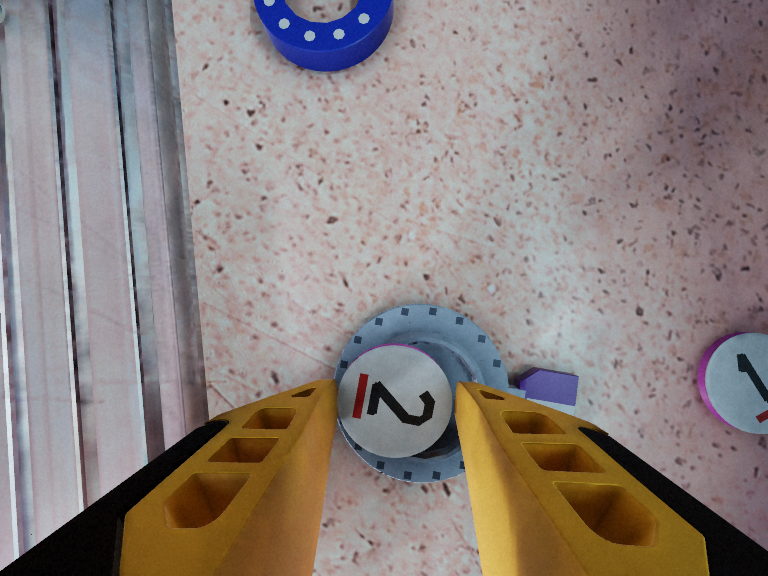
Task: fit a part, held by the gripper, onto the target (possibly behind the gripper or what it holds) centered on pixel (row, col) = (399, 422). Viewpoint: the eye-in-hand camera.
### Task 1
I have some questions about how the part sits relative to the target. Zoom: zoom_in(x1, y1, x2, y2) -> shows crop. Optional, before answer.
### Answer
zoom_in(220, 230, 500, 510)
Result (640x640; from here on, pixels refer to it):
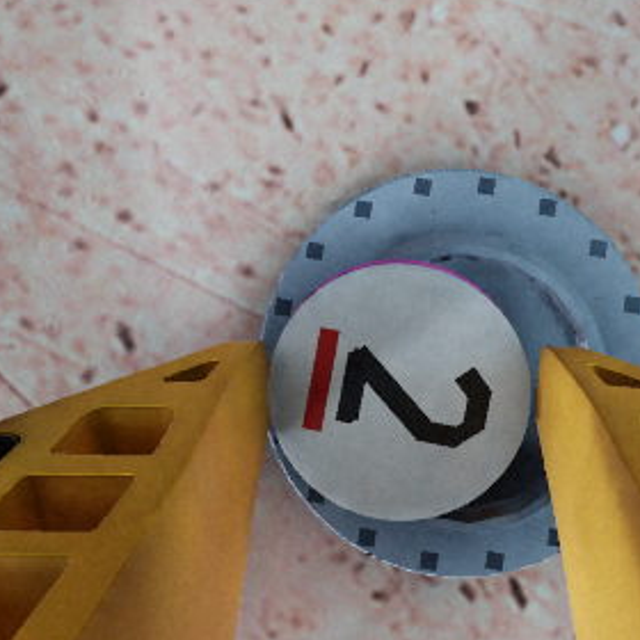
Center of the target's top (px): (463, 386)
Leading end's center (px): (398, 383)
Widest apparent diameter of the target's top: 295 px
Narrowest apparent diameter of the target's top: 284 px
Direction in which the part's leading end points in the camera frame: [0.03, -0.05, 1.00]
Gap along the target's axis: 5.1 mm
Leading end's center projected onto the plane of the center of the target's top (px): (397, 372)
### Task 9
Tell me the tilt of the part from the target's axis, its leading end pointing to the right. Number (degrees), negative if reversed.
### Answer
+2
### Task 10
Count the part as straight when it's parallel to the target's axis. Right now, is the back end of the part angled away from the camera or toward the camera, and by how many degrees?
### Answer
Away from the camera, 6 degrees
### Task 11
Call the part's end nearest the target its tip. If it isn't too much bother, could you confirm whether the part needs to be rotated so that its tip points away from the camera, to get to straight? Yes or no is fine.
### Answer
Yes
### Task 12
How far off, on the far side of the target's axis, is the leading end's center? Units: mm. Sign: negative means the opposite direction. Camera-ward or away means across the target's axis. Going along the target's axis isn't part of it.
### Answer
-4.2
